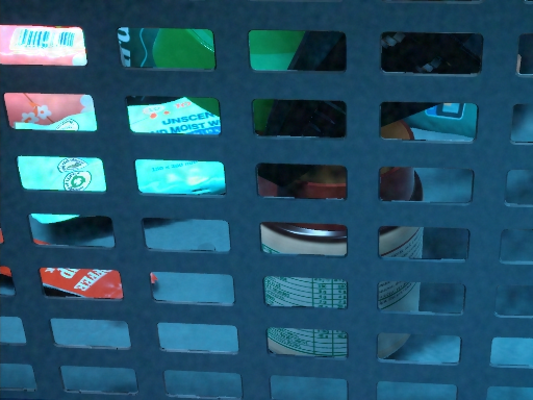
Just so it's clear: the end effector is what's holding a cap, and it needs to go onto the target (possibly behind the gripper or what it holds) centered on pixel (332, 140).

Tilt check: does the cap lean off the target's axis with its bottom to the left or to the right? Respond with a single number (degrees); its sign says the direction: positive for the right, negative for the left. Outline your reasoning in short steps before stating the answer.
Bottom at (243, 78)
10 mm back along its center line: (252, 54)
If it were straight, that would be at (241, 52)
The difference has a component of 11.0 px to the right
At about 2.86 px/mm, that's 11.0 / 2.86 = 3.8 mm
Its tail end leans asin(3.8 / 10) = 22° that way, so its bottom points to the left
Final answer: -22
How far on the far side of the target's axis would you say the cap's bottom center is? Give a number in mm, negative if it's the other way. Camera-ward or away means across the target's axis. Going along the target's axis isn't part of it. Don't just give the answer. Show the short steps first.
Bottom at (243, 78), target at (332, 140)
Gap along the axis ≈ 21.9 mm
Pushed straight on, it lands at (245, 131)
Its miss has a component of 12.3 px further from the camera
Scale that way ≈ 1.45 px/mm
Offset = 12.3 / 1.45 = 8.5 mm
Final answer: 8.5
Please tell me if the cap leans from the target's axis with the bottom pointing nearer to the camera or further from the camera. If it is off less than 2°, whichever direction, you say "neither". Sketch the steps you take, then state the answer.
Bottom at (243, 78)
10 mm back along its center line: (252, 54)
If it were straight, that would be at (241, 52)
The difference has a component of 0.1 px further from the camera
At about 1.35 px/mm, that's 0.1 / 1.35 = 0.1 mm
Its tail end leans asin(0.1 / 10) = 1° that way, so its bottom points nearer to the camera
Final answer: neither
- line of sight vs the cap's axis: 63°
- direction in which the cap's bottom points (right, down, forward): [-0.35, 0.78, 0.52]
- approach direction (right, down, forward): [0.03, 0.83, 0.56]
